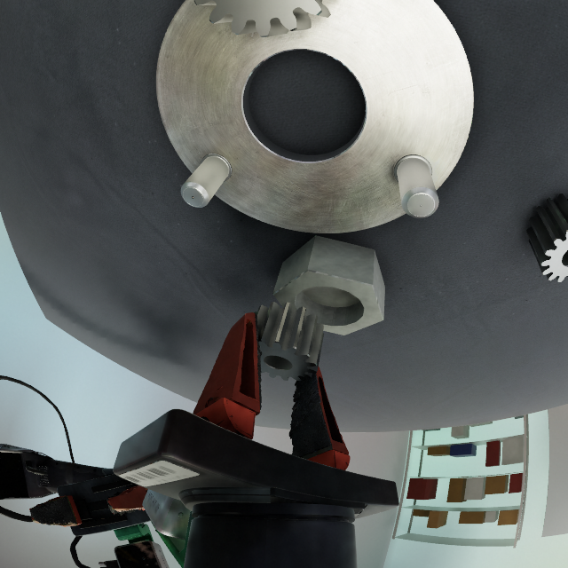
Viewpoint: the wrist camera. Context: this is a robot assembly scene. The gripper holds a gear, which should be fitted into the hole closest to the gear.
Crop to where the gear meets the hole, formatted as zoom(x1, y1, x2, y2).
zoom(180, 200, 430, 450)
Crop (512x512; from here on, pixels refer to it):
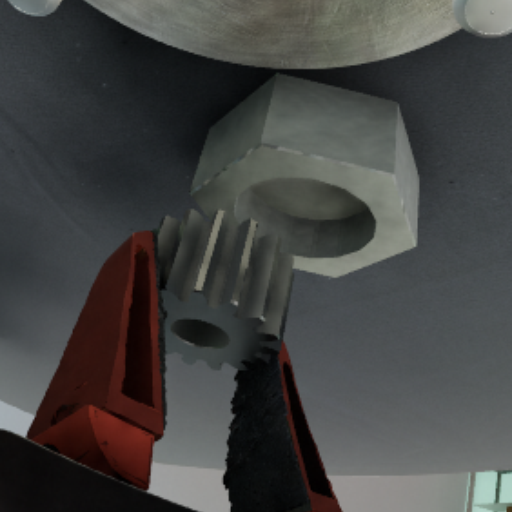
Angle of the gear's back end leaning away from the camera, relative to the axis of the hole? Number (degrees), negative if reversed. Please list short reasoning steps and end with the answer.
If it were straight, the gear would be seen about 63° from end-on
It's seen about 55° from end-on
Its back end leans 63 - 55 = 8° towards the camera, so its leading end points away from the camera
So: -8
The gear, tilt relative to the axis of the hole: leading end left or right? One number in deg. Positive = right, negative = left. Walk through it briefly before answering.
Leading end at (221, 257)
20 mm back along its center line: (204, 317)
If it were straight, that would be at (204, 321)
The difference has a component of 0.3 px right
At about 3.76 px/mm, that's 0.3 / 3.76 = 0.1 mm
Its back end leans asin(0.1 / 20) = 0° that way
So: 0
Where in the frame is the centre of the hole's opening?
(304, 221)
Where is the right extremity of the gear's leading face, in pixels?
(294, 273)
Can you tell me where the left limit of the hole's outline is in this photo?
(233, 206)
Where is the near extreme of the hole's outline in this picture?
(317, 179)
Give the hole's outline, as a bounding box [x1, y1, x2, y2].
[233, 177, 376, 258]
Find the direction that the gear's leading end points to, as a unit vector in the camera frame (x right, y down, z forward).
[0.23, -0.70, 0.67]
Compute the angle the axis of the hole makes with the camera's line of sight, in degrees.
57
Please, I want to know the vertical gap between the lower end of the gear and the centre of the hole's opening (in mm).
18.3
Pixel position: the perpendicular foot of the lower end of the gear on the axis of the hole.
(294, 275)
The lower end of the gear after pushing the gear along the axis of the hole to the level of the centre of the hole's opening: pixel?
(235, 205)
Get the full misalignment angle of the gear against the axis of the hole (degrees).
7
